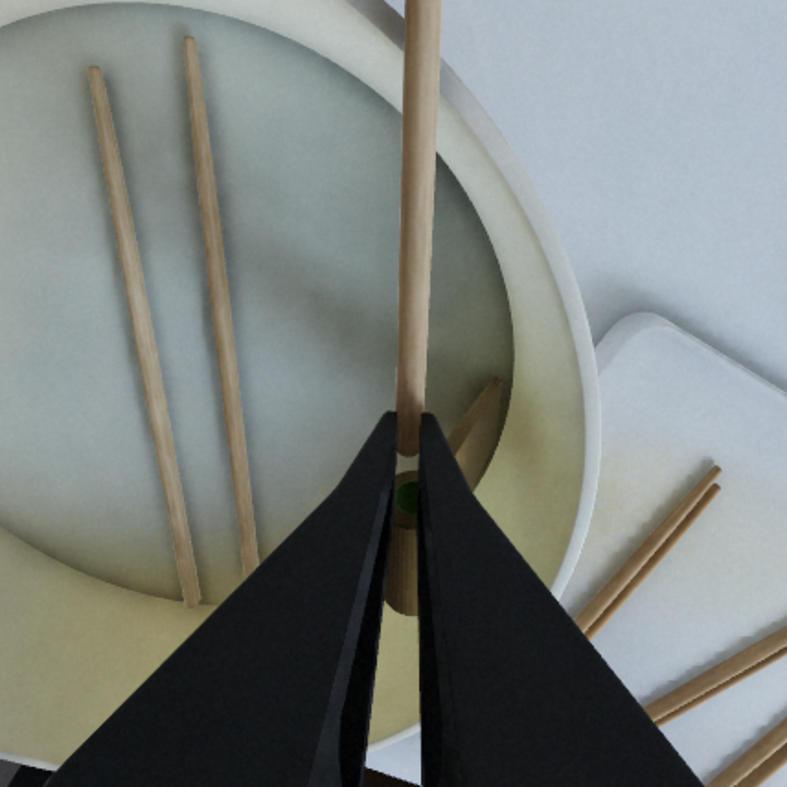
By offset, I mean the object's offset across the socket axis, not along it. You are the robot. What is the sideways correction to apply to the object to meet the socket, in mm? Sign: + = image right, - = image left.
+2 mm
